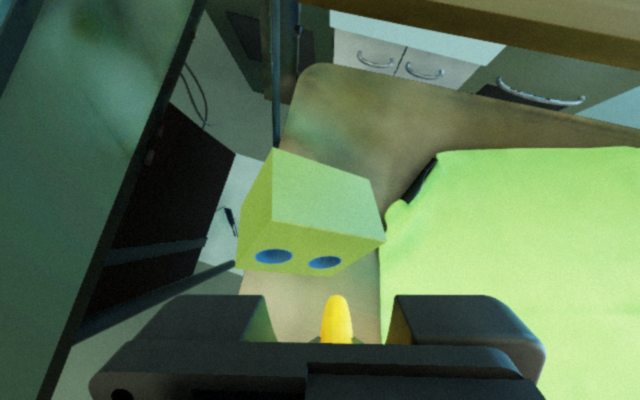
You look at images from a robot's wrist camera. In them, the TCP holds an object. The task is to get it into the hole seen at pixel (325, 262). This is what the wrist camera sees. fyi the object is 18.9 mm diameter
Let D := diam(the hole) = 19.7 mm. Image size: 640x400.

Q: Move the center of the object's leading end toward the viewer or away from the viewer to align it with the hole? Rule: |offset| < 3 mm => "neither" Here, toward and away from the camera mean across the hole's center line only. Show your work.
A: Leading end at (336, 295), hole at (325, 262)
Gap along the axis ≈ 17.3 mm
Pushed straight in, it lands at (333, 267)
Its miss has a component of 6.2 px away from the viewer
Scale that way ≈ 0.55 px/mm
Offset = 6.2 / 0.55 = 11.3 mm
Answer: toward
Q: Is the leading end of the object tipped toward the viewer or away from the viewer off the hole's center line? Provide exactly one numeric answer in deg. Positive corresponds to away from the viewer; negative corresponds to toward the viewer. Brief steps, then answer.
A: If it were straight, the object would be seen about 77° from end-on
It's seen about 91° from end-on
Its rear end leans 91 - 77 = 14° away from the viewer, so its leading end points toward the viewer
Answer: -14
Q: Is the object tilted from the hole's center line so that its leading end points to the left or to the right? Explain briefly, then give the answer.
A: Leading end at (336, 295)
20 mm back along its center line: (336, 331)
If it were straight, that would be at (341, 331)
The difference has a component of 5.4 px to the left
At about 1.72 px/mm, that's 5.4 / 1.72 = 3.1 mm
Its rear end leans asin(3.1 / 20) = 9° that way, so its leading end points to the right
Answer: right
